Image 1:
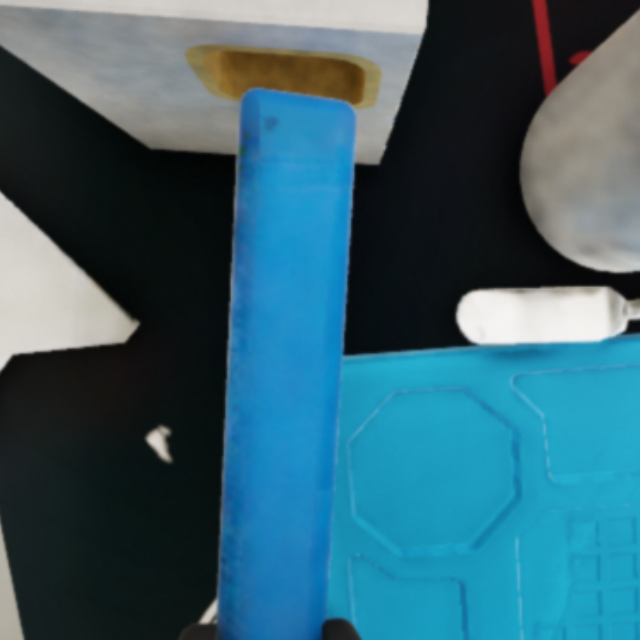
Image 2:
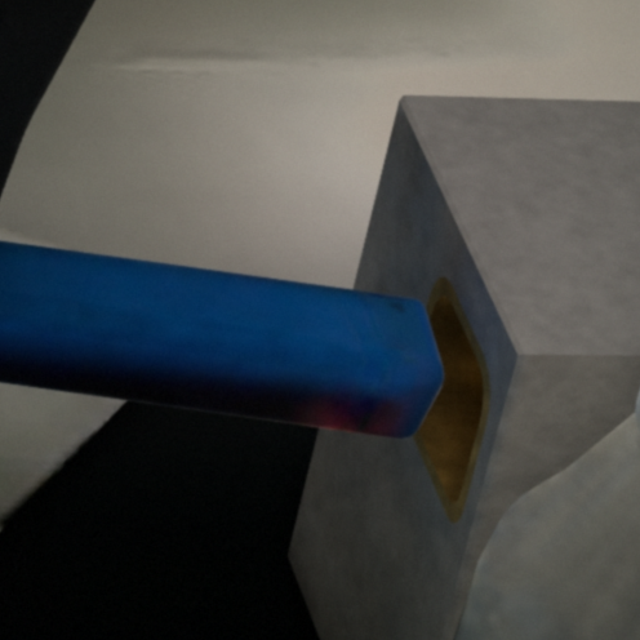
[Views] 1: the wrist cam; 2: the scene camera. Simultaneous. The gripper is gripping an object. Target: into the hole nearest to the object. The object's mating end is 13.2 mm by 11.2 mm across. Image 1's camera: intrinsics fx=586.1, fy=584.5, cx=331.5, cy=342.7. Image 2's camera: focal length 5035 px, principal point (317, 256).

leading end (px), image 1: (297, 105)
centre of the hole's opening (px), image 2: (447, 396)
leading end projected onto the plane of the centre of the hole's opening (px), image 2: (462, 370)
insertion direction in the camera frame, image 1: [0.07, -0.99, -0.11]
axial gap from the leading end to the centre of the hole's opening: 4 mm
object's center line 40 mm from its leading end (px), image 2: (78, 321)
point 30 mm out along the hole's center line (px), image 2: (179, 394)
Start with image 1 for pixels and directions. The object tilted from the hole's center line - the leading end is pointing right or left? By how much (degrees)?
left, 0.5 degrees
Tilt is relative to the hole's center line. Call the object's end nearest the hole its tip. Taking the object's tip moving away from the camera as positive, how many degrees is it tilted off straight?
9.5°
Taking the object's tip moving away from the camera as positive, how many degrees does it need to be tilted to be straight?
-9.5°
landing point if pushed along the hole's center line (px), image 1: (300, 67)
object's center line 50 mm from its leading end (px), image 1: (274, 542)
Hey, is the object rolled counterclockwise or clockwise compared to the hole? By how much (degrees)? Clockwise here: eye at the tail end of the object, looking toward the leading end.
clockwise, 6.7 degrees
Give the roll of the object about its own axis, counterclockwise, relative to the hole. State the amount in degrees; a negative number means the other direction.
-6.7
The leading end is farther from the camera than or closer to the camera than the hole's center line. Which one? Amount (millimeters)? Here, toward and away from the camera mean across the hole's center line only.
closer, 5 mm
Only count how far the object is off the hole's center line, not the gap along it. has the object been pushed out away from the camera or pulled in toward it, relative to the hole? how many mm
pulled in toward the camera, 5 mm
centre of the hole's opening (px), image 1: (287, 80)
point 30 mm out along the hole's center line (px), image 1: (272, 321)
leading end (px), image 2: (424, 369)
